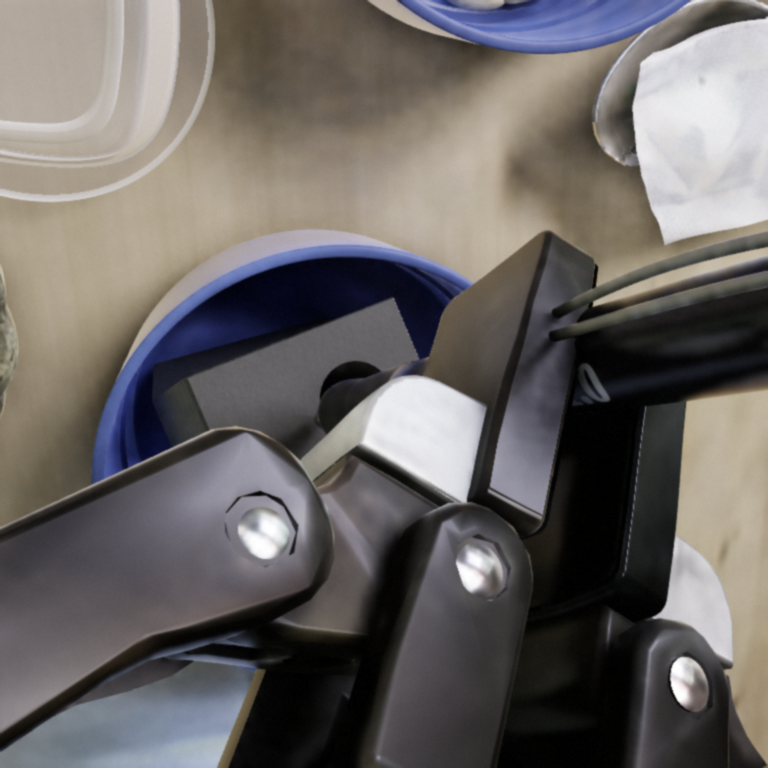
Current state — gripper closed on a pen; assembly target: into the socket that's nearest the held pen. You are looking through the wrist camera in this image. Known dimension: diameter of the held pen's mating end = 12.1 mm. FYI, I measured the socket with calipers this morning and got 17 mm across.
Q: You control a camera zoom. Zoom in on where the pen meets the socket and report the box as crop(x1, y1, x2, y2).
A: crop(210, 300, 470, 560)
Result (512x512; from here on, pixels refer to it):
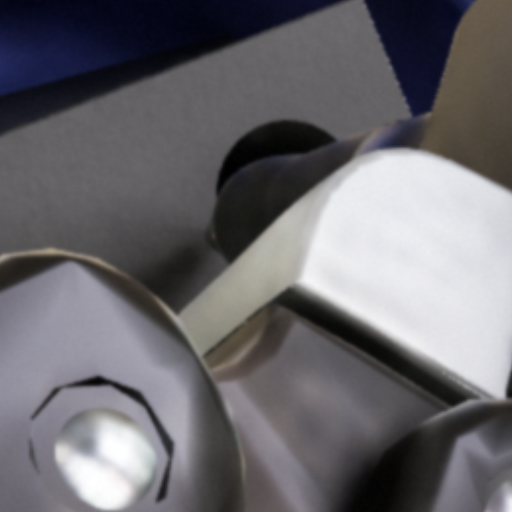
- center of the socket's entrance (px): (291, 199)
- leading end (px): (217, 234)
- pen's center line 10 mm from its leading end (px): (251, 227)
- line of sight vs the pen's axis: 20°
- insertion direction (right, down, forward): [-0.40, 0.14, 0.90]
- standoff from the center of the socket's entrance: 2.6 mm
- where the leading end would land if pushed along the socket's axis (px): (209, 237)
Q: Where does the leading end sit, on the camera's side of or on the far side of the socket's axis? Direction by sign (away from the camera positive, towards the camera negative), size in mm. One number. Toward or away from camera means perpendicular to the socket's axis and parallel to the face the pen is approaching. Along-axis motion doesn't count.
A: -10.2
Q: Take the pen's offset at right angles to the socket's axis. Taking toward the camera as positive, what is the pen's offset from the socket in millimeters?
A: 10.2 mm
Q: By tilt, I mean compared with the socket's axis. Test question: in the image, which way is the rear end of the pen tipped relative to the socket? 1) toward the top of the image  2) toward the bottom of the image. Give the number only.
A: 2
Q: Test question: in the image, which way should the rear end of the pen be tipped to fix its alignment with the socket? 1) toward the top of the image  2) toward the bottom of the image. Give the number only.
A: 1
